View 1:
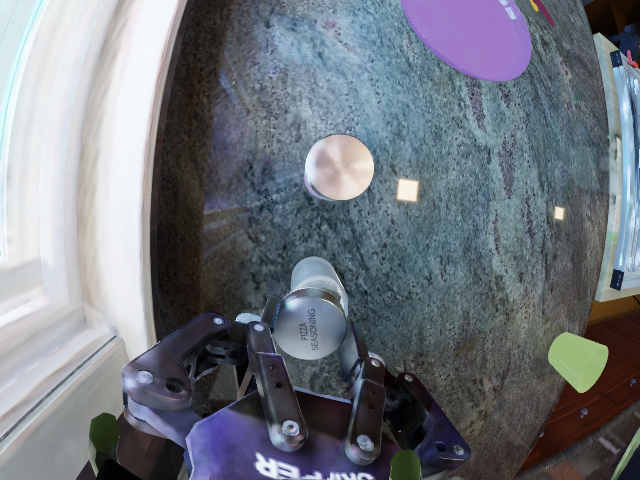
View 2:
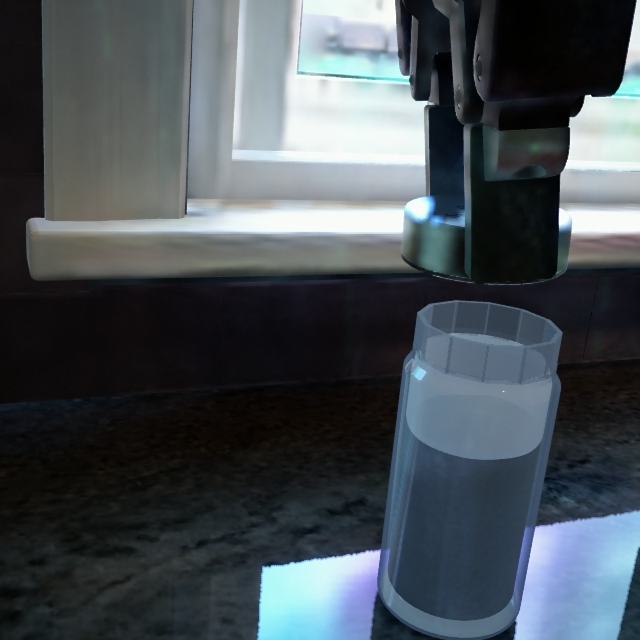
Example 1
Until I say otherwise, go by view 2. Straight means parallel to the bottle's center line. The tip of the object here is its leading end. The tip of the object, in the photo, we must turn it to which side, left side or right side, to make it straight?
left
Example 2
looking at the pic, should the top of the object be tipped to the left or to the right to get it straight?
right
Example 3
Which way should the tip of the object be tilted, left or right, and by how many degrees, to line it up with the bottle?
Left, 3 degrees
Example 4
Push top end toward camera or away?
away
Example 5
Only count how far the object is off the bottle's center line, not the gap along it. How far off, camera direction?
7.3 mm too far from the camera.
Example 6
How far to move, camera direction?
7.3 mm toward the camera.
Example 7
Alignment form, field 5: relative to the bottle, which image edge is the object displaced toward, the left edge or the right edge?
Left edge
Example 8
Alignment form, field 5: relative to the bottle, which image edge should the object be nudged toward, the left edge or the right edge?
Right edge
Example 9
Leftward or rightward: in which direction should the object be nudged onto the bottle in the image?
Rightward
